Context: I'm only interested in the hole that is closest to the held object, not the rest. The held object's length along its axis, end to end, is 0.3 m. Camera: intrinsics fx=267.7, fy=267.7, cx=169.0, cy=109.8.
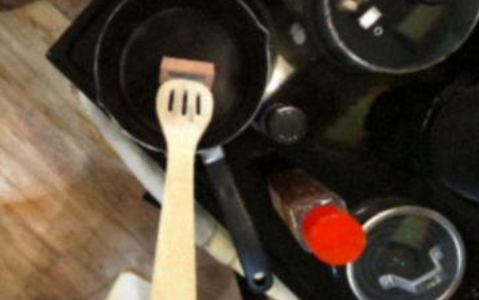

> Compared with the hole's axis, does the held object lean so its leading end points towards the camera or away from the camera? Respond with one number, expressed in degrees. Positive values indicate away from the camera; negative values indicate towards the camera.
0
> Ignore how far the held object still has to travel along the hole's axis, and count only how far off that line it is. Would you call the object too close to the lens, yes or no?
Yes
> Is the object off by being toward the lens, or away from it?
Toward the lens, 5 mm.
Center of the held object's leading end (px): [186, 81]
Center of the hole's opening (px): [186, 76]
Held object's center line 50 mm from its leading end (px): [184, 106]
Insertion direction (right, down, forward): [0.08, -0.57, 0.81]
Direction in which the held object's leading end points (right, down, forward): [0.08, -0.58, 0.81]
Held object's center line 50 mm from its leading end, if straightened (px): [184, 105]
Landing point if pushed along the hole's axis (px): [187, 72]
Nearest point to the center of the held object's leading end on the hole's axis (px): [186, 85]
